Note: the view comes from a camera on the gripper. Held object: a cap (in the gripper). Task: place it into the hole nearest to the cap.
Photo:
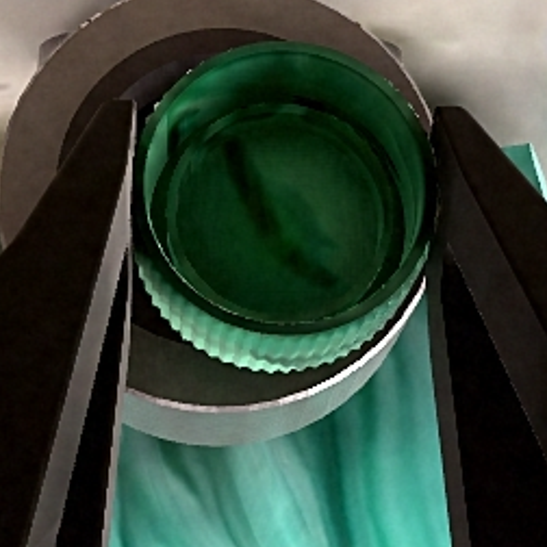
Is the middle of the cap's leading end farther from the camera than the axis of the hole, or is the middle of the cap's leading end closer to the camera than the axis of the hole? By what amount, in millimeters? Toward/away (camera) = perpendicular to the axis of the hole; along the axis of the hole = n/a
closer, 8.9 mm
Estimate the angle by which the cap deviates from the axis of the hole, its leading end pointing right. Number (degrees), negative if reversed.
0
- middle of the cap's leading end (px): (276, 228)
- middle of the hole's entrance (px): (223, 180)
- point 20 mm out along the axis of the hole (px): (226, 125)
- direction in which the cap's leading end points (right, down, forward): [-0.07, 0.41, 0.91]
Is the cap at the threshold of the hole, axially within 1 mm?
no
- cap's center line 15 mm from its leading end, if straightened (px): (283, 187)
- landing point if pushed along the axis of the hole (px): (271, 259)
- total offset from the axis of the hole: 11.1 mm
